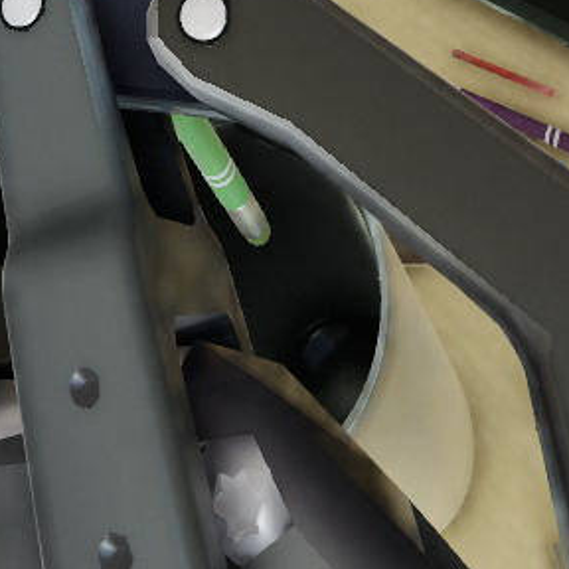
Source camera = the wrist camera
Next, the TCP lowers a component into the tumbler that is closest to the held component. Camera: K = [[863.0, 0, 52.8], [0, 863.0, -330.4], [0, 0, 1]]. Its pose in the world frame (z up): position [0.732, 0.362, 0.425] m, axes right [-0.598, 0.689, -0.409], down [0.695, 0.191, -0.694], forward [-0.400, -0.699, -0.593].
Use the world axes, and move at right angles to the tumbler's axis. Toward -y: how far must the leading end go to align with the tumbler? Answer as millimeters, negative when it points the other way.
7.9

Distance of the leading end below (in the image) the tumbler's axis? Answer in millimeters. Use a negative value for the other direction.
-3.5

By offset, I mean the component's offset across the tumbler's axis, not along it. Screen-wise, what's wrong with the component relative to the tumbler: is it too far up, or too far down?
It's too far up on the screen.

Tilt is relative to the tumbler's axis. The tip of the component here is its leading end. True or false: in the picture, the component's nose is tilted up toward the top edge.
False

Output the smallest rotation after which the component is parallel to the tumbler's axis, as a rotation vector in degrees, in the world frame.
[-4, 6, 0]

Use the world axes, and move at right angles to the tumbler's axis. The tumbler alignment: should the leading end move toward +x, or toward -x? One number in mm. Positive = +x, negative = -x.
11.5

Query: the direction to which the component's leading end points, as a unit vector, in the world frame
[0.10, 0.08, -0.99]
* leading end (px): (258, 232)
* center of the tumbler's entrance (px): (212, 265)
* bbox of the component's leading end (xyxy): [245, 218, 271, 247]
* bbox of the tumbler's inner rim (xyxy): [66, 99, 380, 484]
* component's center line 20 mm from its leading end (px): (232, 191)
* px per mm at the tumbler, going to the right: 4.1
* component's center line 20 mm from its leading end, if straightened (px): (233, 204)
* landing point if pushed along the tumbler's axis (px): (265, 240)
